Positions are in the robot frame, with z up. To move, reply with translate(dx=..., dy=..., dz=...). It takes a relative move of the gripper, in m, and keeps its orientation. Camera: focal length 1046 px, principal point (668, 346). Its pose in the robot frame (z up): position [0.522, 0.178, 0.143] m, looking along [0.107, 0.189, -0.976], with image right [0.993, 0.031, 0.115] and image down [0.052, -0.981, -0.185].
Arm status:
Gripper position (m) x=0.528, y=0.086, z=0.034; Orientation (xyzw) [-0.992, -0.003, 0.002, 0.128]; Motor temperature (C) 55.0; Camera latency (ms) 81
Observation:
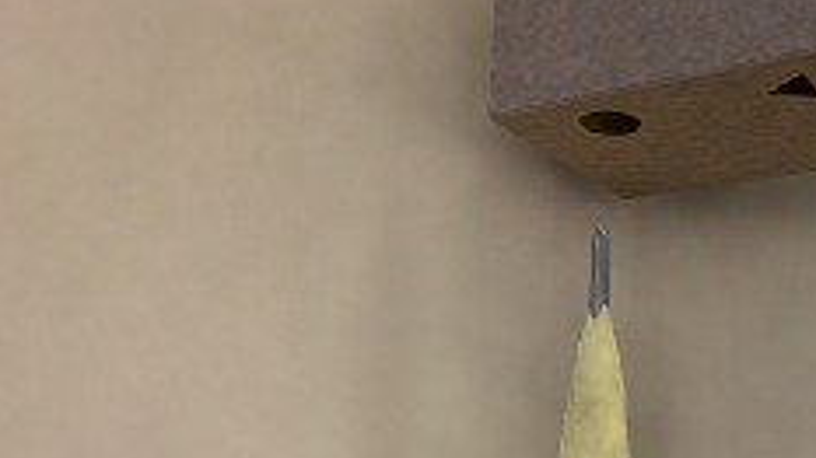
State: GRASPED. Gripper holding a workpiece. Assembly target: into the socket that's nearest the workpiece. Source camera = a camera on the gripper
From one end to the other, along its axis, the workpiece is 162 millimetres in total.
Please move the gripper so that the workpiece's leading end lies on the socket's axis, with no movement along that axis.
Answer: translate(dx=0.001, dy=0.000, dz=-0.008)
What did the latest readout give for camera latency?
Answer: 81 ms
